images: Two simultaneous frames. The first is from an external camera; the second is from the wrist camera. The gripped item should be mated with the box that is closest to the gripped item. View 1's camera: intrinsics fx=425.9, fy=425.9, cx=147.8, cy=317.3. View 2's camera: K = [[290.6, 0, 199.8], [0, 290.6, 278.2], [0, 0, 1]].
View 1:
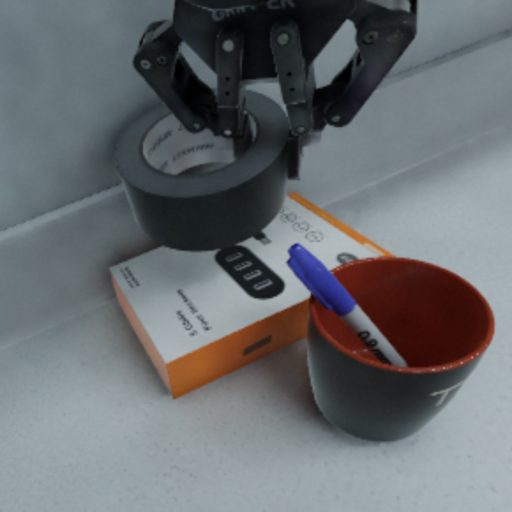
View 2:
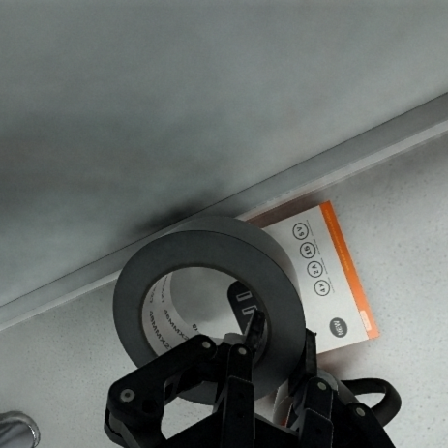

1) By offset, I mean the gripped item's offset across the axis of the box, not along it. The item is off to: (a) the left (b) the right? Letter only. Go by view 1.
a
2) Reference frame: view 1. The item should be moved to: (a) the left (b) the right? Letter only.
b
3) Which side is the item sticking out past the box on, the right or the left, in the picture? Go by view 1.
left
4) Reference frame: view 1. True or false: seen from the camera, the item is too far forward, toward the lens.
False
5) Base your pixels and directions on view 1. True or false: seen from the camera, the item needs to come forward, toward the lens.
True
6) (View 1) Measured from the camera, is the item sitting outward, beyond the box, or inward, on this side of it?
Outward
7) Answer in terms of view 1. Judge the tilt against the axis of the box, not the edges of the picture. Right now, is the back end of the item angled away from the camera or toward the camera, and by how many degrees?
Toward the camera, 11.2 degrees
